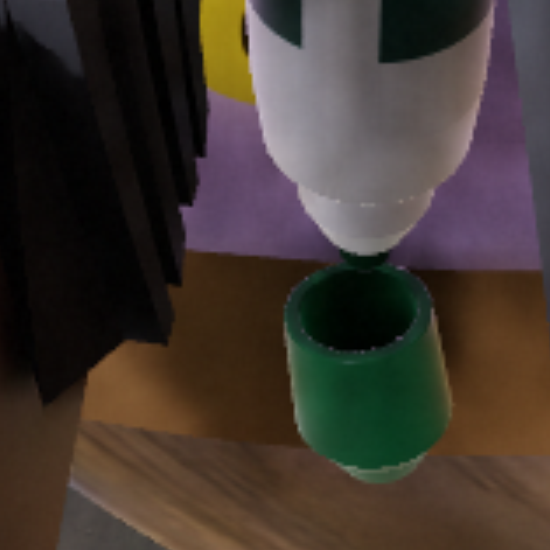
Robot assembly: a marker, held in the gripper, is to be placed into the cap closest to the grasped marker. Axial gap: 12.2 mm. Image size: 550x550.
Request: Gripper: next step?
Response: Swing the marker's back end 5° left and 12° farther from the camera, pivoting on its leading end. Move the marker 5.8 mm farther from the camera. Then push it straight in.
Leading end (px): [364, 266]
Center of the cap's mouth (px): [357, 307]
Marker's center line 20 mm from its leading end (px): [367, 135]
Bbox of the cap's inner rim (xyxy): [299, 268, 416, 350]
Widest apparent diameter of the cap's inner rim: 118 px
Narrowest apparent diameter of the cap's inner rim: 81 px
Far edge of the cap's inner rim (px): [352, 269]
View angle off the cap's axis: 43°
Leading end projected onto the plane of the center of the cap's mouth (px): [375, 345]
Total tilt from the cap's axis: 13°
